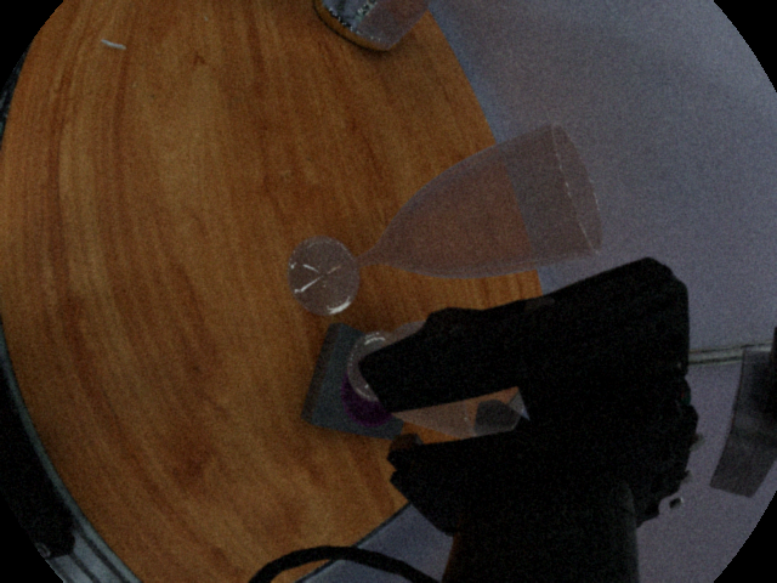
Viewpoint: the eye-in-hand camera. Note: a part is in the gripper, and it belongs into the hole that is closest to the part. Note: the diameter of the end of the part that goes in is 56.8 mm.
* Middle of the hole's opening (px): [375, 389]
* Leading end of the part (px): [377, 366]
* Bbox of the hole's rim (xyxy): [344, 354, 402, 423]
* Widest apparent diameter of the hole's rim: 70 px
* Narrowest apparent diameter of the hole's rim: 57 px
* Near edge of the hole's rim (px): [345, 384]
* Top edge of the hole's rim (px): [382, 354]
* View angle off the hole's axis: 36.5°
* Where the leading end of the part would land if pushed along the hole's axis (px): [367, 364]

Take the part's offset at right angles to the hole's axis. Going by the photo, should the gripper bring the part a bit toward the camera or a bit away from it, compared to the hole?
A bit away from the camera, 14 mm.

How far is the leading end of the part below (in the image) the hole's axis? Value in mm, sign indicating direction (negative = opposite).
-20

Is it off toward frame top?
Yes

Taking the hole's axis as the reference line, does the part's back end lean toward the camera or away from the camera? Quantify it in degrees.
1.0° toward
